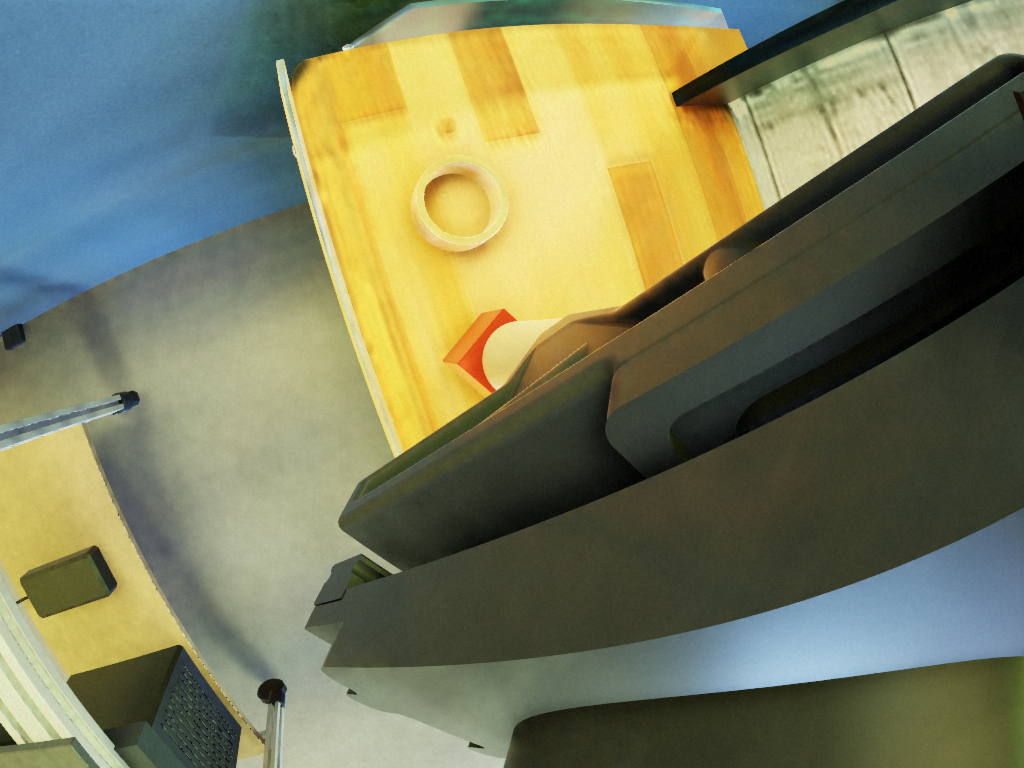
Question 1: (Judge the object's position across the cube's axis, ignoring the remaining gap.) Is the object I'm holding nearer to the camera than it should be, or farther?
It's farther than it should be.

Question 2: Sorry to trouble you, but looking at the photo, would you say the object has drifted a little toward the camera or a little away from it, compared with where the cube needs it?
away
